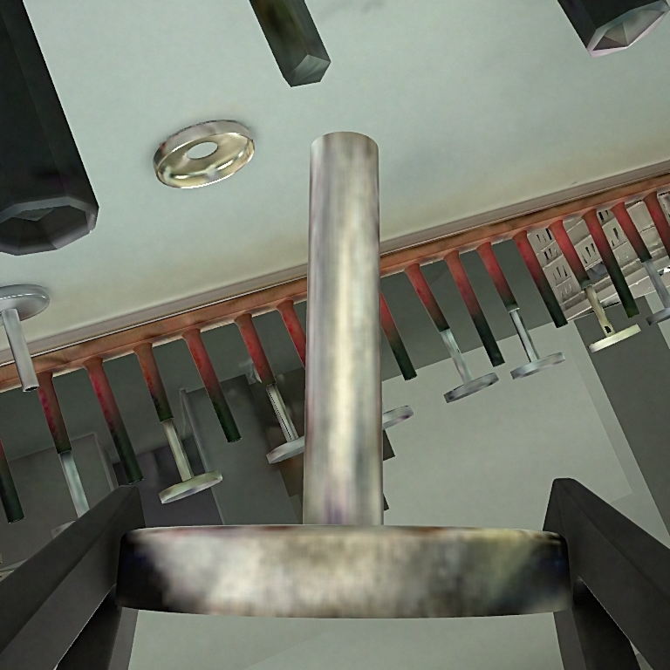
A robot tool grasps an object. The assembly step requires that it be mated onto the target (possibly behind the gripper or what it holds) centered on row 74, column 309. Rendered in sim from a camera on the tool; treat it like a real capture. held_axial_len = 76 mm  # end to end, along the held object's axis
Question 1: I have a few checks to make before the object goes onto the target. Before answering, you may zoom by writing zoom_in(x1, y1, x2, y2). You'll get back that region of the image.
zoom_in(230, 30, 520, 320)
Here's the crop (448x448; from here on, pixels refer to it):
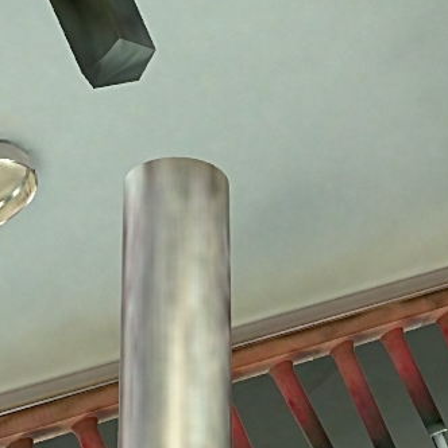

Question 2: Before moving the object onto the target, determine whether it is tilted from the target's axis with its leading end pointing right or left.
right

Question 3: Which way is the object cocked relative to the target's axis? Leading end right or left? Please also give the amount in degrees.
19 deg right

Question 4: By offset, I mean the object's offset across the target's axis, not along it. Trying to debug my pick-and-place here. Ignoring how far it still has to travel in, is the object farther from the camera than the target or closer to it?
Farther

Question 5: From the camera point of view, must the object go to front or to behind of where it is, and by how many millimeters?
To front, 6.6 mm

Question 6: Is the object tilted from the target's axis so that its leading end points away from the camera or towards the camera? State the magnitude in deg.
11 deg away

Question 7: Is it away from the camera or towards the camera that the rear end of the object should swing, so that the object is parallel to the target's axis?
away
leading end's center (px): (176, 187)
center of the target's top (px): (121, 69)
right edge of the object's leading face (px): (228, 180)
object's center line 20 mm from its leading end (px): (175, 344)
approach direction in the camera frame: [-0.35, -0.92, 0.17]
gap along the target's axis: 12.7 mm
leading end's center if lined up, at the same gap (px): (161, 167)
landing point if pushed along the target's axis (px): (138, 93)
